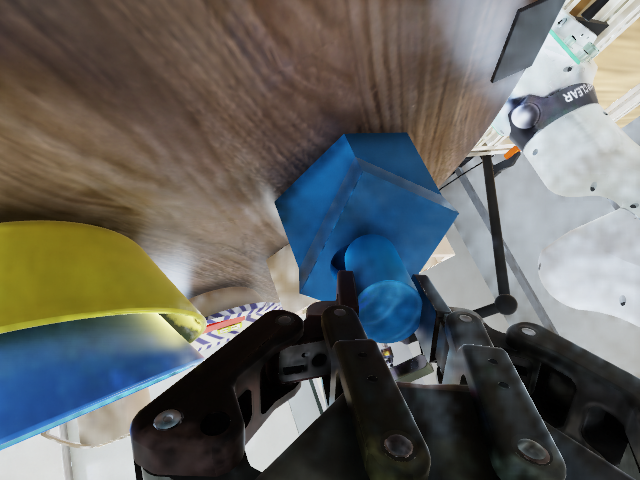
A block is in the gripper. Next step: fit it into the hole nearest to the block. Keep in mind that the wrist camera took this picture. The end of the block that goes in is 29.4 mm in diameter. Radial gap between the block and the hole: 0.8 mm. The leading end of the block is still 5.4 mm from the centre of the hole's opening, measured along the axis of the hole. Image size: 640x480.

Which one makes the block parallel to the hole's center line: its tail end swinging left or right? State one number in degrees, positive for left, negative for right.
-1
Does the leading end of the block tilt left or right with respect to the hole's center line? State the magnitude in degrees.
Right, 1°
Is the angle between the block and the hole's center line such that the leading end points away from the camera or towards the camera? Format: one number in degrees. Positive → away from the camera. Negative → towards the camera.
9
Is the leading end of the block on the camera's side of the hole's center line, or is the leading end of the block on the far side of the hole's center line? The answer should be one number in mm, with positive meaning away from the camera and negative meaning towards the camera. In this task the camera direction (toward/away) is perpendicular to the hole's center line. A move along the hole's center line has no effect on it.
-5.6
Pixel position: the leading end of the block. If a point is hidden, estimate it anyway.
(370, 258)
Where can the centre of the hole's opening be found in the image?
(356, 266)
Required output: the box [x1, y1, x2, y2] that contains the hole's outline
[330, 243, 382, 287]
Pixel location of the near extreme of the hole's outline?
(349, 244)
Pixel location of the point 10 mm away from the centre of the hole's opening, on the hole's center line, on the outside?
(359, 275)
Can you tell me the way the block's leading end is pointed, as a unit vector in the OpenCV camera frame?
[0.01, -0.32, 0.95]
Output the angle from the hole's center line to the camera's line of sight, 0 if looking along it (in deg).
33°
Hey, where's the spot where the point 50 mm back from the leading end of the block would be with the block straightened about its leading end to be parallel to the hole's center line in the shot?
(390, 315)
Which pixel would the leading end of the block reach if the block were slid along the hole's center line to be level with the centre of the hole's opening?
(369, 253)
